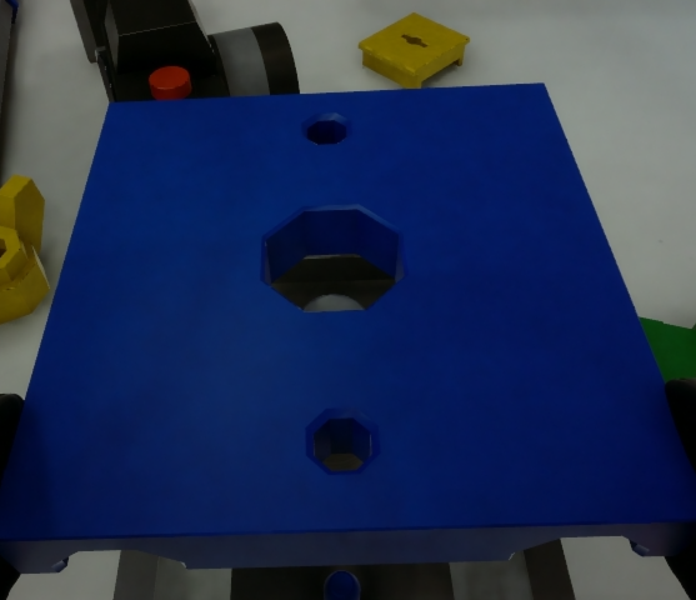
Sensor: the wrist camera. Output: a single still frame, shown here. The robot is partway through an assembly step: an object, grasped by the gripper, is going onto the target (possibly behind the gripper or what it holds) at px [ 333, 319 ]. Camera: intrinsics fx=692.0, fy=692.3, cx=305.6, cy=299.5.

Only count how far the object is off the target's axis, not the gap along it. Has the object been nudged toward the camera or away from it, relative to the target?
Away from it
